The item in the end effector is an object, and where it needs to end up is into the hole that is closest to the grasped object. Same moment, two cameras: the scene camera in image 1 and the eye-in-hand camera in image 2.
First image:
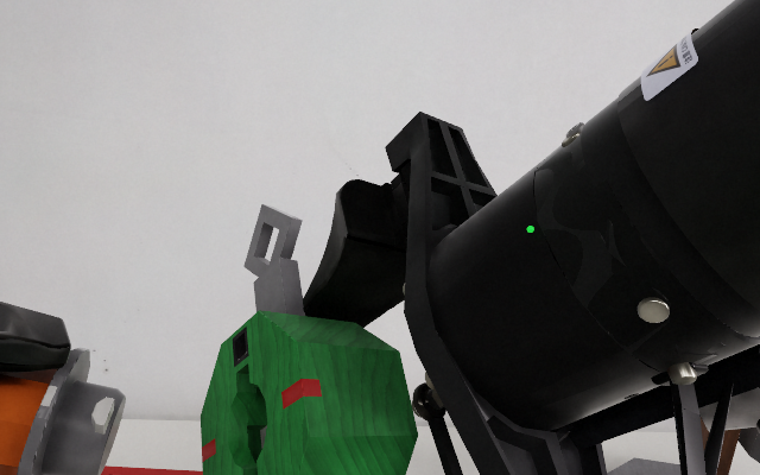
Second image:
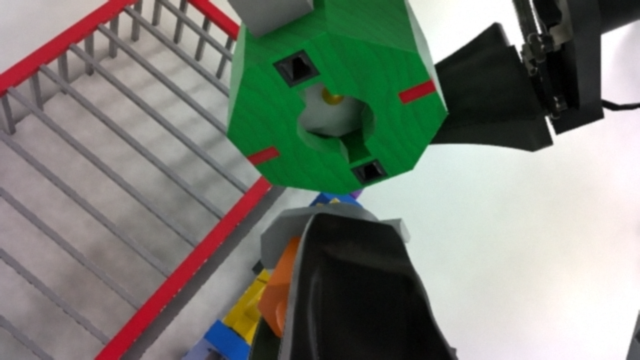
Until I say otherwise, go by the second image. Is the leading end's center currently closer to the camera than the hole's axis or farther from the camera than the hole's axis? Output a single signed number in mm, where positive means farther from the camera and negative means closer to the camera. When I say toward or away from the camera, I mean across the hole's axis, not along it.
2

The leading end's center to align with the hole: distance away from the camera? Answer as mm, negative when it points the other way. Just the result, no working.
-2

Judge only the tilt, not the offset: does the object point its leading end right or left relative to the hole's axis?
right

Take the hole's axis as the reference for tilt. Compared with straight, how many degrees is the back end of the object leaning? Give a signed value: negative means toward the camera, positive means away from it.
-10.9°

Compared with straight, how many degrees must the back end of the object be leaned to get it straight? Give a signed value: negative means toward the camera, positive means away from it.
+10.9°
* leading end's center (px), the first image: [112, 435]
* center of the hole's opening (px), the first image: [246, 425]
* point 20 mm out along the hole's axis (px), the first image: [184, 425]
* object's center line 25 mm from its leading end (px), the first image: [12, 416]
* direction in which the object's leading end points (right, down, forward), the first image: [0.93, 0.28, 0.23]
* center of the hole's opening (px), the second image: [336, 125]
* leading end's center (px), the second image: [349, 230]
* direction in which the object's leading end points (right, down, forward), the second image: [0.34, -0.62, 0.71]
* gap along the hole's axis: 40 mm
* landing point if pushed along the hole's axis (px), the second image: [338, 130]
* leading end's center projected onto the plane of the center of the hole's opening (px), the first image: [247, 432]
